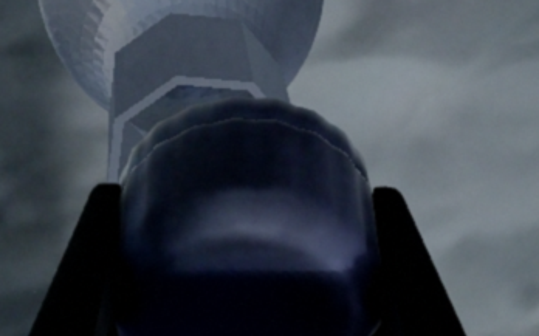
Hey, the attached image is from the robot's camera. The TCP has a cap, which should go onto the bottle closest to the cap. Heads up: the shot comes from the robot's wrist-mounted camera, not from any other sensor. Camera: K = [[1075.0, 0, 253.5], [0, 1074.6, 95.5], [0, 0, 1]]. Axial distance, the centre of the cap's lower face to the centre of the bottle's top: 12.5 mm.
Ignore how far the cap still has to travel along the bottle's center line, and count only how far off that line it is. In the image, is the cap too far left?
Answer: No
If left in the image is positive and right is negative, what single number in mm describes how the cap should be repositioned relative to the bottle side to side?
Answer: +5.4 mm
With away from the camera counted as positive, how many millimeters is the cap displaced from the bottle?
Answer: -2.4 mm
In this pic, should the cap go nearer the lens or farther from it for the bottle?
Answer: Farther
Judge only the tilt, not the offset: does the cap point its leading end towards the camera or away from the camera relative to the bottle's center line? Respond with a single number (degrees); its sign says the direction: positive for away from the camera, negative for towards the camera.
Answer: -5
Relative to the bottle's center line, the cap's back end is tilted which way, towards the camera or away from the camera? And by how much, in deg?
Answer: Away, 5°
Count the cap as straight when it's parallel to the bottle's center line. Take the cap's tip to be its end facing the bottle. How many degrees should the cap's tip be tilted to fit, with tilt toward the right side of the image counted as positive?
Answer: -5°
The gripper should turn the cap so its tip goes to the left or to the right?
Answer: So the tip goes to the left.
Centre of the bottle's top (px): (202, 158)
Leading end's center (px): (244, 188)
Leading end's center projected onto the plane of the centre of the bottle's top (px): (236, 140)
